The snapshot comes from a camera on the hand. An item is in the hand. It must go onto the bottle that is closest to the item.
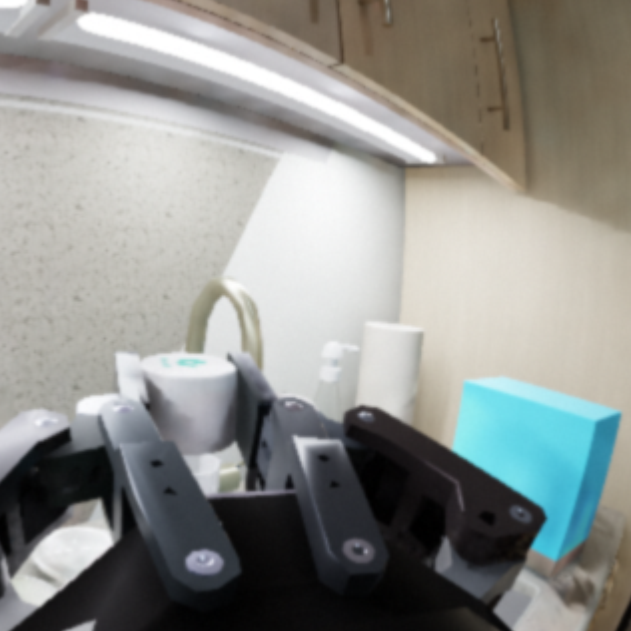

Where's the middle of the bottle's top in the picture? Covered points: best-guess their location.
(182,461)

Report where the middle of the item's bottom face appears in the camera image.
(184,434)

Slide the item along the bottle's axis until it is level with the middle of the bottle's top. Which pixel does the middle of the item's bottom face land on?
(181,471)

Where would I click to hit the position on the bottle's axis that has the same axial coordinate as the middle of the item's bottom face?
(184,425)

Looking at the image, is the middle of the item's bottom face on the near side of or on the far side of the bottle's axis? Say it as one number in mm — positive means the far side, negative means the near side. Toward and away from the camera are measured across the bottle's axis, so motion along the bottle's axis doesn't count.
-9.5

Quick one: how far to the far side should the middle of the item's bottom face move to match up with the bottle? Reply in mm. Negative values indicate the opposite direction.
9.5

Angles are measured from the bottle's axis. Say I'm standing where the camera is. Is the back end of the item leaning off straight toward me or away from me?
Toward

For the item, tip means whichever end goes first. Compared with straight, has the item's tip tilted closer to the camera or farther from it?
Farther from the camera.
